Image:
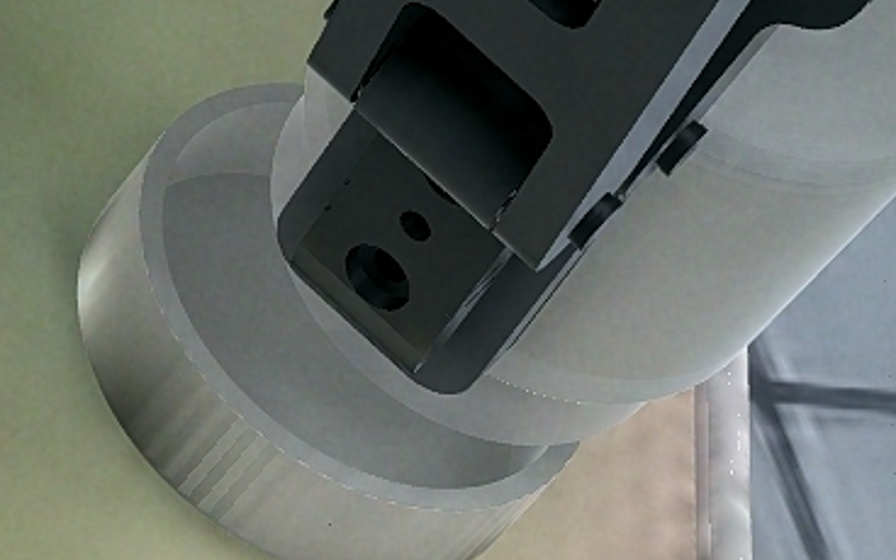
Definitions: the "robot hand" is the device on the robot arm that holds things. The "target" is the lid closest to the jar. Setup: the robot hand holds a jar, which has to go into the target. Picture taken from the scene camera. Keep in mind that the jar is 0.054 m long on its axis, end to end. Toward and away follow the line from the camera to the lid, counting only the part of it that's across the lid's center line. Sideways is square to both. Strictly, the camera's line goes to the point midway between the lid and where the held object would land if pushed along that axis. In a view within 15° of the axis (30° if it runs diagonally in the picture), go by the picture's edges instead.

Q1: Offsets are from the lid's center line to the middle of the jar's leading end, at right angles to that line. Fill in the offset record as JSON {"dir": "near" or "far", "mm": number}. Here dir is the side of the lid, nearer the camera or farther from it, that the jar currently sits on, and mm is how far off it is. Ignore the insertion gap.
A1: {"dir": "far", "mm": 9.4}
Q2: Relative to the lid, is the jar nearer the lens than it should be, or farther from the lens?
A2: Farther
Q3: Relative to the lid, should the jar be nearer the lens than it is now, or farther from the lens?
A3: Nearer
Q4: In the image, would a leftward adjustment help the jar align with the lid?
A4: Yes
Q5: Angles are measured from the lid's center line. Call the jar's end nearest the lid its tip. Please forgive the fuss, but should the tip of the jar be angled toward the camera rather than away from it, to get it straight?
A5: Yes
